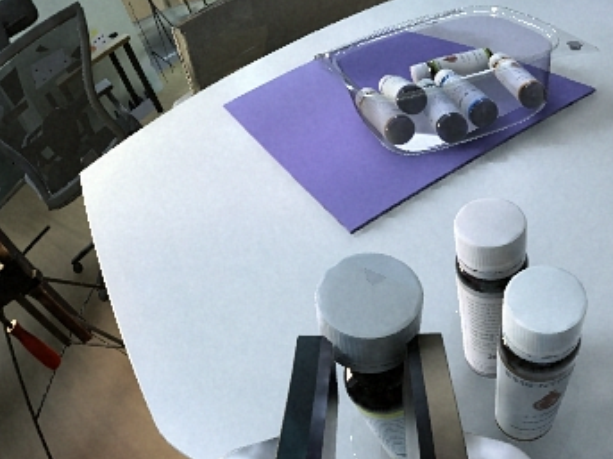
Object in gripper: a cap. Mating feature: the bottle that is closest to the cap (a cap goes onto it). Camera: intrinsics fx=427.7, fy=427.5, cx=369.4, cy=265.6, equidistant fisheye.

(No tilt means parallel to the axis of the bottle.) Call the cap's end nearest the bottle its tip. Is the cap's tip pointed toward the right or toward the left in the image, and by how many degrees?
Toward the left, 12°
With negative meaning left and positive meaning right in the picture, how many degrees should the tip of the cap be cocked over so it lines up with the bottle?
12°
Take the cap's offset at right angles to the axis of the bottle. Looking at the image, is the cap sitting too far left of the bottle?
No
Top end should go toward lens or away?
away
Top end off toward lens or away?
toward
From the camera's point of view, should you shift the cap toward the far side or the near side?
The far side
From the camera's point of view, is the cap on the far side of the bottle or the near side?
The near side
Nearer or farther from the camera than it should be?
nearer
